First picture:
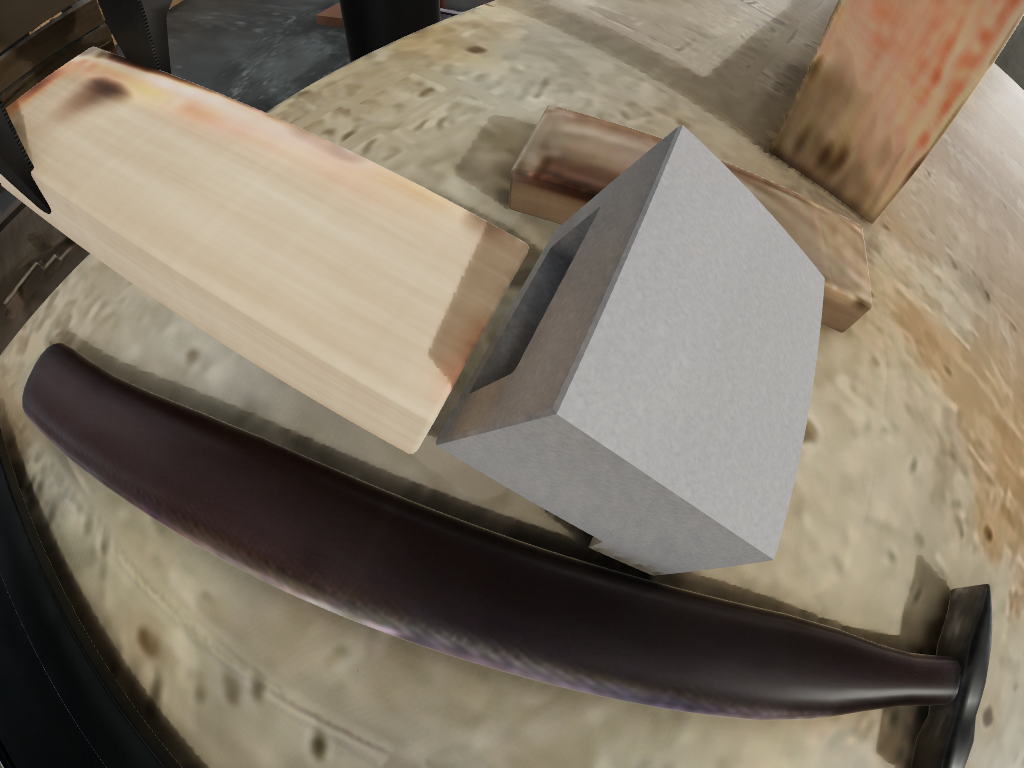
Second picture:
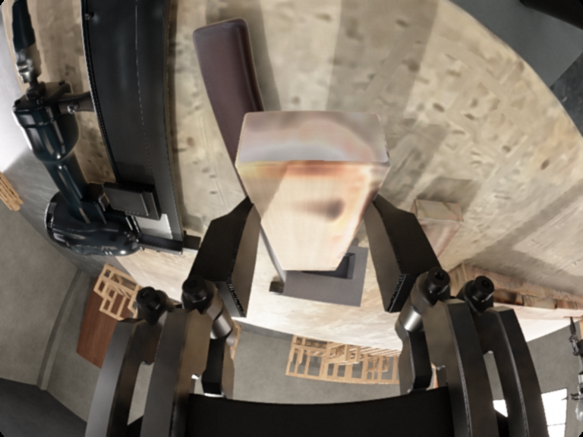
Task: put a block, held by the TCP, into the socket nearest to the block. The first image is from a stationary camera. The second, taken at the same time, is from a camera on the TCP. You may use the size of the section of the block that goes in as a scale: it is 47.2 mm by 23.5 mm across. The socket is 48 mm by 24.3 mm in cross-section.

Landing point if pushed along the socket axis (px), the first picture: (497, 364)
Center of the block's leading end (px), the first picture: (473, 348)
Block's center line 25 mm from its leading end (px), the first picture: (371, 290)
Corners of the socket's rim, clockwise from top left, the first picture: (551, 247), (601, 204), (513, 372), (468, 394)

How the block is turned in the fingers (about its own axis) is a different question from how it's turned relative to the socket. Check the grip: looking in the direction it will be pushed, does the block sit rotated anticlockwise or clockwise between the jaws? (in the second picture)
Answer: It sits rotated clockwise between the jaws.

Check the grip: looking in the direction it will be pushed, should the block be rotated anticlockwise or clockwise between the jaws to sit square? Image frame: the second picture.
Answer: It should be rotated anticlockwise between the jaws.
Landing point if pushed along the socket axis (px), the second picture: (309, 258)
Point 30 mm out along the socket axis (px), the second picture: (331, 261)

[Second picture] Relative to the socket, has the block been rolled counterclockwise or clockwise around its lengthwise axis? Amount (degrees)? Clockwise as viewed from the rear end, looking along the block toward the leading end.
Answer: 9 degrees counterclockwise

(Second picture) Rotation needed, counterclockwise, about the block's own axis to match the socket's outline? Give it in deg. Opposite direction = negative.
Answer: -9
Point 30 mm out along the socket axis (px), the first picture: (426, 219)
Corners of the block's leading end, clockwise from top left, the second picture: (283, 244), (335, 245), (335, 270), (282, 270)
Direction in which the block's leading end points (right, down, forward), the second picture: [0.06, 0.39, 0.92]
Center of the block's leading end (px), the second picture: (309, 257)
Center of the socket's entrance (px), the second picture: (328, 263)

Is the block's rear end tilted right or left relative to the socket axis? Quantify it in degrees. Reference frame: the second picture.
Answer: 1 degree right

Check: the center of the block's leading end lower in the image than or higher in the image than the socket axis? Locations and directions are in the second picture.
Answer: Higher
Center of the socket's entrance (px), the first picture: (536, 297)

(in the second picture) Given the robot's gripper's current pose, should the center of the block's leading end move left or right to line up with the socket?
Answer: Right

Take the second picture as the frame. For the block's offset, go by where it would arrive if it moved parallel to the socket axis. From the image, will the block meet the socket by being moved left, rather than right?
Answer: No
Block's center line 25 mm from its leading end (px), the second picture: (309, 250)

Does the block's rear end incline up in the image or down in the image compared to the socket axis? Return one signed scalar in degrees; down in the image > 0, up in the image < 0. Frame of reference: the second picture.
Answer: -10
